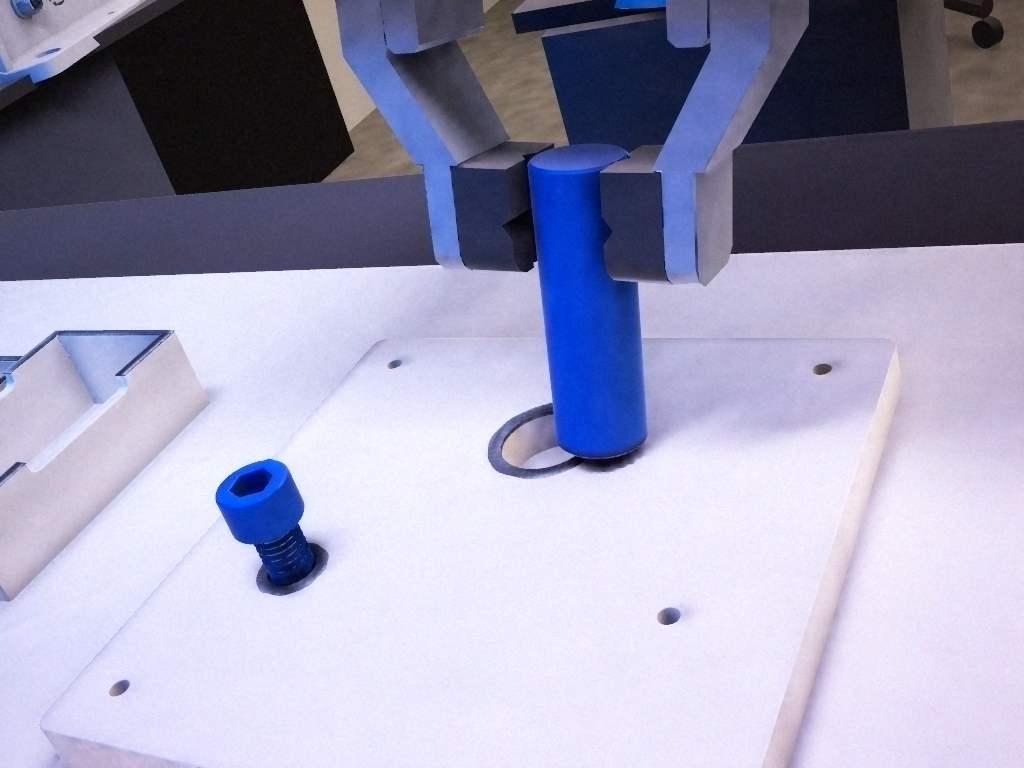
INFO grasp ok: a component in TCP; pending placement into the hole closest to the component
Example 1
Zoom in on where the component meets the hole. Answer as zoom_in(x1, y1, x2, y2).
zoom_in(390, 70, 900, 580)
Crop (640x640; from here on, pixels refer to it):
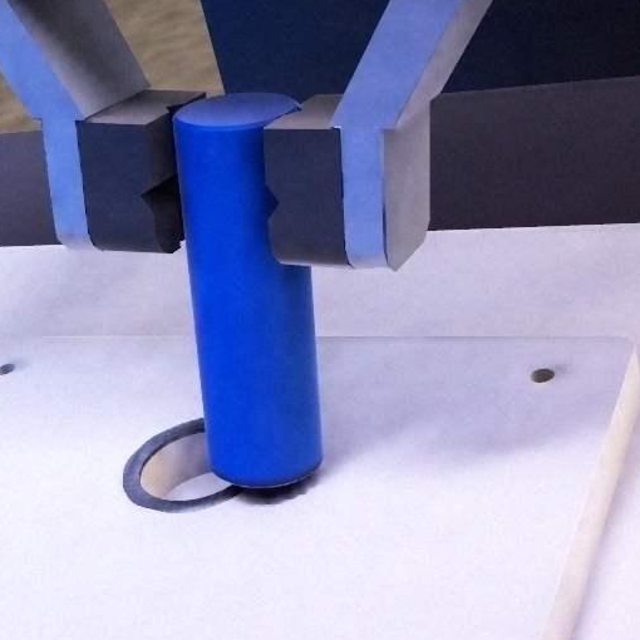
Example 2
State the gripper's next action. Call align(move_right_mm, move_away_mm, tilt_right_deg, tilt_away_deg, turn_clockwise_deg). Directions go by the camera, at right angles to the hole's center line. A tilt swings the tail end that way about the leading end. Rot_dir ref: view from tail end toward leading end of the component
align(-9.3, 7.3, -10, -5, 0)
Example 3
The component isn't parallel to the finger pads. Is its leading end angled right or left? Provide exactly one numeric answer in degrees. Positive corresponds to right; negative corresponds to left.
0
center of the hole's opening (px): [197, 462]
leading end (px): [266, 461]
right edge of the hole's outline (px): [255, 445]
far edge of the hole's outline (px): [188, 431]
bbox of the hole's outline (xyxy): [139, 426, 256, 500]
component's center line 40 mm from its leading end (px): [241, 180]
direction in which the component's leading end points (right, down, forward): [0.11, 0.90, 0.43]
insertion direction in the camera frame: [0.27, 0.82, 0.51]
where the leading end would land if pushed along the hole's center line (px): [269, 472]
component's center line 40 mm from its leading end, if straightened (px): [191, 202]
